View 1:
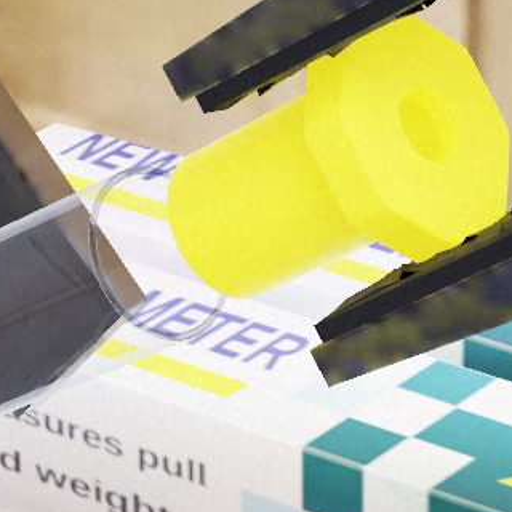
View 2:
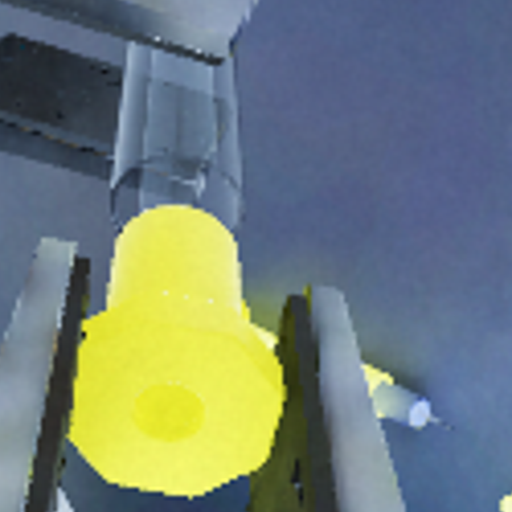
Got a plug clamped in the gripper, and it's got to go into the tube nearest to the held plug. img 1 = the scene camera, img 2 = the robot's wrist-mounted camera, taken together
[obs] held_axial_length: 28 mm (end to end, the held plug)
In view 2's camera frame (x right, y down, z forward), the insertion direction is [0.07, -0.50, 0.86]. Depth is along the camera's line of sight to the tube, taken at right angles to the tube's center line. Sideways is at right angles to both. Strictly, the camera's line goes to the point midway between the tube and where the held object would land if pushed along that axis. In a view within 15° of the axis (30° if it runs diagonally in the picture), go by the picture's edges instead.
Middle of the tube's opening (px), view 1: (162, 252)
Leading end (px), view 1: (221, 226)
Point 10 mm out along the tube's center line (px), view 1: (225, 224)
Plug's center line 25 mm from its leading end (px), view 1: (402, 137)
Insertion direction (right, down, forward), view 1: [-0.55, 0.21, 0.81]
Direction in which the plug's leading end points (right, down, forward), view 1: [-0.61, 0.28, 0.74]
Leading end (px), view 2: (176, 256)
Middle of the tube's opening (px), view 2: (176, 210)
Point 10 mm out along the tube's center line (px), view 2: (175, 259)
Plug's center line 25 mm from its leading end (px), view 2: (169, 390)
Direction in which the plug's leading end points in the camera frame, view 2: [0.08, -0.40, 0.91]
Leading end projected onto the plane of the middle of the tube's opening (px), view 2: (177, 210)
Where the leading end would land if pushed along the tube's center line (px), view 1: (162, 252)
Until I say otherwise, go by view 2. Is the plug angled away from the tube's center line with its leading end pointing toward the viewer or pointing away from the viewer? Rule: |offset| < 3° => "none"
Away
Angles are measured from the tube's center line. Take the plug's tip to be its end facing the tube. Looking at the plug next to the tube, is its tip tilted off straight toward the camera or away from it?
Its tip is tilted off away from the camera.
